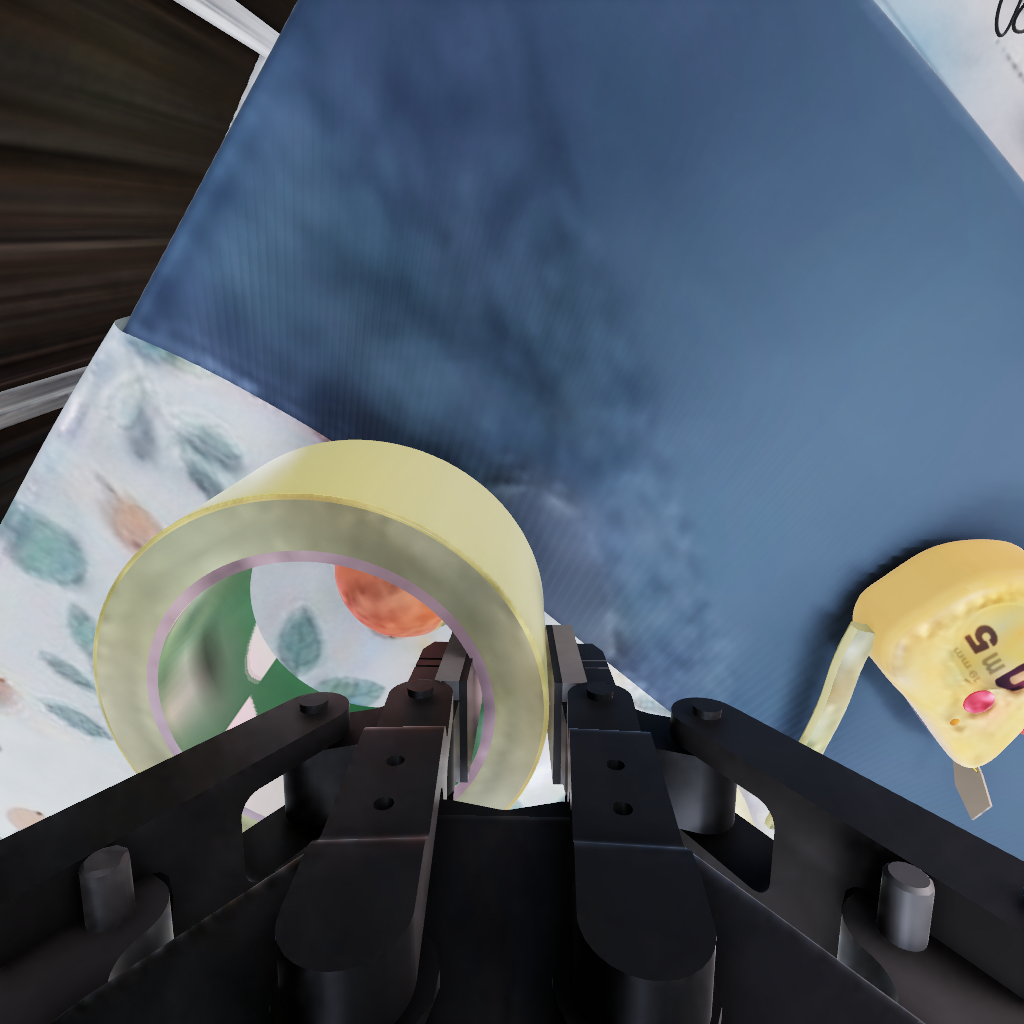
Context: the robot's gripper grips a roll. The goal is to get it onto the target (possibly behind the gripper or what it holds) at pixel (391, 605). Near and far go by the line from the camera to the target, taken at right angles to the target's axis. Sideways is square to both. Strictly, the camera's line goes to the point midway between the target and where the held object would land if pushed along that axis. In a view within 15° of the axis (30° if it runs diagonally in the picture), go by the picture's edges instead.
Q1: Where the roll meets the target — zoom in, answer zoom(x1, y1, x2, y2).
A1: zoom(0, 280, 590, 870)
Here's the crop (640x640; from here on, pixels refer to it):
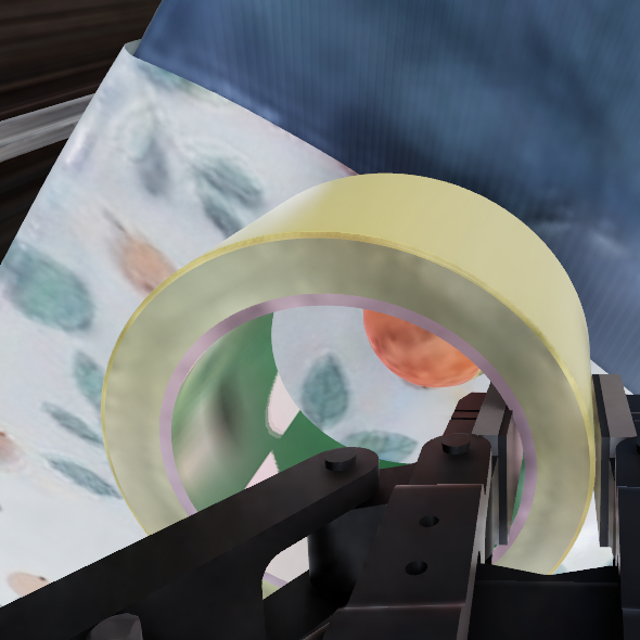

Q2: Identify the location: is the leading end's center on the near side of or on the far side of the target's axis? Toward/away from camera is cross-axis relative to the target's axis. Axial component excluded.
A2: near side

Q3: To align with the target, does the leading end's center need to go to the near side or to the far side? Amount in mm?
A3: 1.9 mm to the far side

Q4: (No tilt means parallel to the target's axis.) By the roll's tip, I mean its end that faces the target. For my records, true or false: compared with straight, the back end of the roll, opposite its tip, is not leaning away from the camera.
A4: True

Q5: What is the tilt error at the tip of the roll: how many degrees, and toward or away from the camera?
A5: 5° away from the camera

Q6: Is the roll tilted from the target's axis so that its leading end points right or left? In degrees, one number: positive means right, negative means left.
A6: 2

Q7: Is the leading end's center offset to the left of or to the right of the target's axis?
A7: left

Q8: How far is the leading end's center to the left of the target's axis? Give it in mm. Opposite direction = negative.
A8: 5.3
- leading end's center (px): [404, 354]
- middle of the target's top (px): [425, 352]
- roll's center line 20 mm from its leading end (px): [384, 394]
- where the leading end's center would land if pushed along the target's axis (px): [409, 341]
